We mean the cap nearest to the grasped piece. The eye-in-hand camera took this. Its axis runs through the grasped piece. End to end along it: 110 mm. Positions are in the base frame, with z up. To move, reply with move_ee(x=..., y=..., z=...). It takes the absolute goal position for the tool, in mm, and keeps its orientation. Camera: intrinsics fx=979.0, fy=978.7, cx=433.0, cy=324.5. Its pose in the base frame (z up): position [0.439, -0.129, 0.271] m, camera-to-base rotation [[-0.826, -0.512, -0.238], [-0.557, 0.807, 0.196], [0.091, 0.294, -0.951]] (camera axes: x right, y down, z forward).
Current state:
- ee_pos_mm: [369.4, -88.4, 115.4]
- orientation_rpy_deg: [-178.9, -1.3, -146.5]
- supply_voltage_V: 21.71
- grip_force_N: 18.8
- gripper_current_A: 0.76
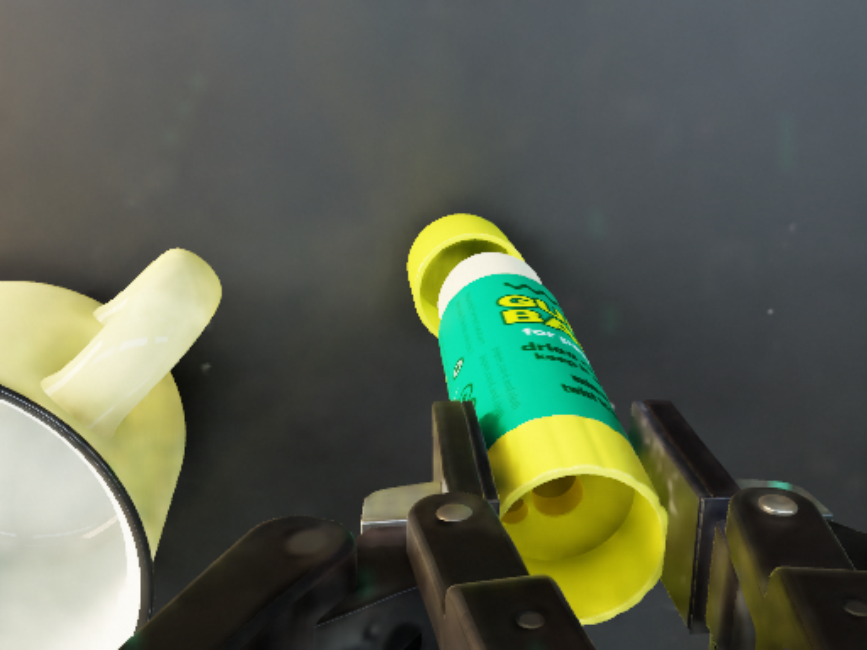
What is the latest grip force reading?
18.8 N

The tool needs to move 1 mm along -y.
move_ee(x=369.4, y=-89.4, z=115.4)
